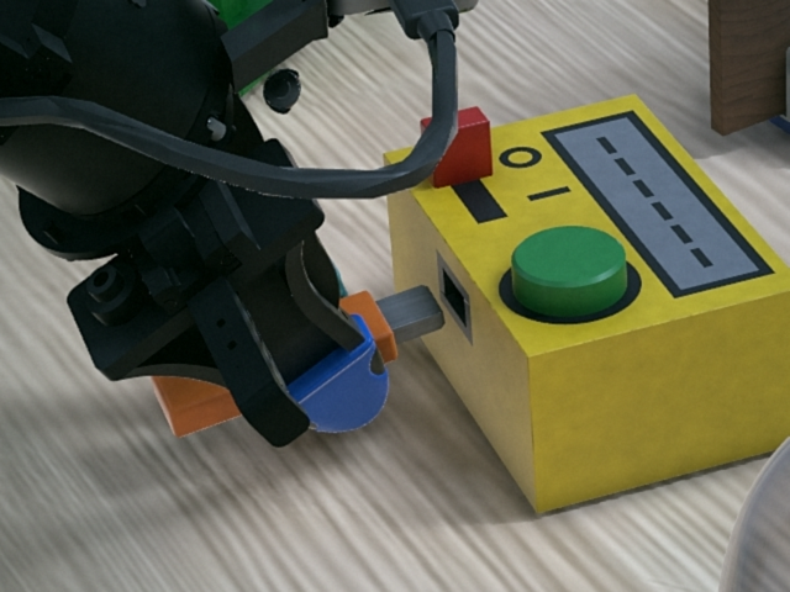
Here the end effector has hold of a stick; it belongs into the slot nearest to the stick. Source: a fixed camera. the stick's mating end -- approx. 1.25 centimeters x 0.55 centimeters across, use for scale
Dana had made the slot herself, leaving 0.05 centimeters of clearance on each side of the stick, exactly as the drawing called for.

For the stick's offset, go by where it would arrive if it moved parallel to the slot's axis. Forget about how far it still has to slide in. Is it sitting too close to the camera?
No

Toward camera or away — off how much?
4.6 mm away from the camera.

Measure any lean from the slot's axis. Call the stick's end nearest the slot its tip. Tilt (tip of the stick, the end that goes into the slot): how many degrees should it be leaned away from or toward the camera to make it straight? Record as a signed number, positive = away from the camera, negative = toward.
5°

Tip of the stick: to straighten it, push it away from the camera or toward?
Away

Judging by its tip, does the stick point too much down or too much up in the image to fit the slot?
up

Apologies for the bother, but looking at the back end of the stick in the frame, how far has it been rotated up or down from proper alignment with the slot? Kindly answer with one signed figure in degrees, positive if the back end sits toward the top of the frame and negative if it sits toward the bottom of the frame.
-6°

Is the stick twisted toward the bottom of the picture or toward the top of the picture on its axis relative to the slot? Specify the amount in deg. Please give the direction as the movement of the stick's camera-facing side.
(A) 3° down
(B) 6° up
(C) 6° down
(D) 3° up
C
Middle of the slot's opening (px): (454, 297)
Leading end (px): (436, 304)
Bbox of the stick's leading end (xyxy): [426, 282, 447, 327]
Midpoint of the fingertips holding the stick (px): (348, 379)
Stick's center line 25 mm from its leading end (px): (342, 338)
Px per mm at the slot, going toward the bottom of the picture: 4.1
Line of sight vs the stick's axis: 80°
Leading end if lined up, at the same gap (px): (440, 300)
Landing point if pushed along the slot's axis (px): (450, 301)
